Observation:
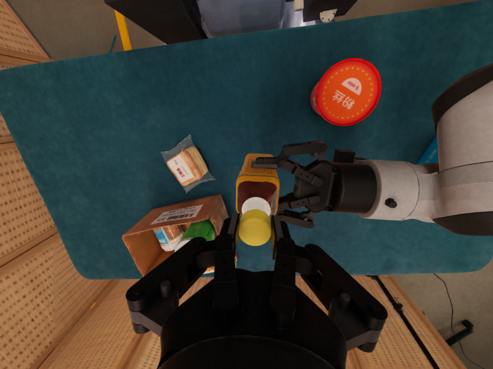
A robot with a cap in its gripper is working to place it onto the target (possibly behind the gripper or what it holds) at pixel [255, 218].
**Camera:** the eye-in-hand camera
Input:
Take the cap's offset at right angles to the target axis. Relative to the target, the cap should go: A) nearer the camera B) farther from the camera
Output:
B
